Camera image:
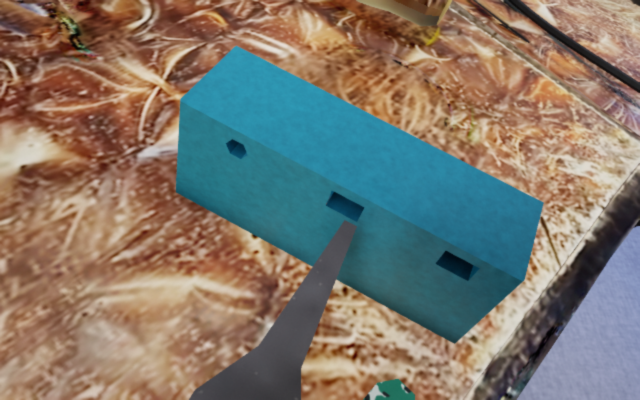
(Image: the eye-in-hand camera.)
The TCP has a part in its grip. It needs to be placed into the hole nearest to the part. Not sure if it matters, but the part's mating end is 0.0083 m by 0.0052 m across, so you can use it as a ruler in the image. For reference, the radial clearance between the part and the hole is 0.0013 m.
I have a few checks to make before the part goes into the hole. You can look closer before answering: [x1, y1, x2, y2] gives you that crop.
[290, 150, 410, 270]
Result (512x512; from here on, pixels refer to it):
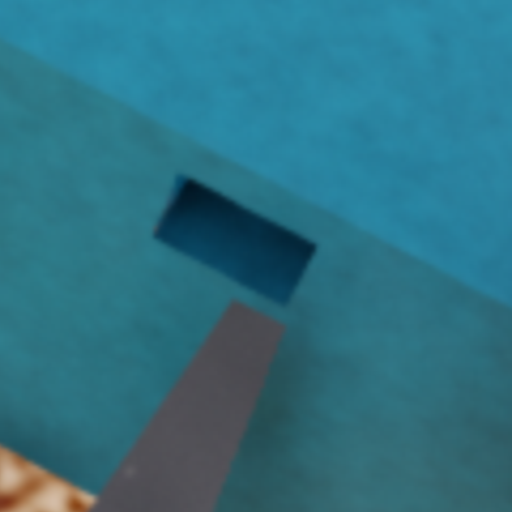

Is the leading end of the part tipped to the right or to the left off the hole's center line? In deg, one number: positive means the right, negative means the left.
-0.8

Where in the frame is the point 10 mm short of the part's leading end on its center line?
(196, 434)

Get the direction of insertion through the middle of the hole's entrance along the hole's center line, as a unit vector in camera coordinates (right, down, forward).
[0.42, -0.66, 0.62]

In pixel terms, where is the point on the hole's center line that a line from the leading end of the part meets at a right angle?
(193, 308)

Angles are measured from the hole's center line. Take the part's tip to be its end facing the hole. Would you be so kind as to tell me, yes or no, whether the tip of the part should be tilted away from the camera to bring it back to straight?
No

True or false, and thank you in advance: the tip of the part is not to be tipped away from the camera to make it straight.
True

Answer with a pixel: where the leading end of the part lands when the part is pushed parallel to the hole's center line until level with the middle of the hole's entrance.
(286, 267)

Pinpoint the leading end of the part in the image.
(248, 335)

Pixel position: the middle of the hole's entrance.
(233, 241)

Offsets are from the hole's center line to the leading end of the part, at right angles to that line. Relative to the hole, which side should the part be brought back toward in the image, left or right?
Left

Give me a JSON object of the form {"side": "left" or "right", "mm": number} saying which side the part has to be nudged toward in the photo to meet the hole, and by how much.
{"side": "left", "mm": 4.2}

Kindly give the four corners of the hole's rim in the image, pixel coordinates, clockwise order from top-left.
(178, 172), (317, 245), (286, 307), (152, 236)

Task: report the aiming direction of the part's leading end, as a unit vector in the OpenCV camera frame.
[0.37, -0.61, 0.70]

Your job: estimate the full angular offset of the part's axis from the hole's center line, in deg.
5.9
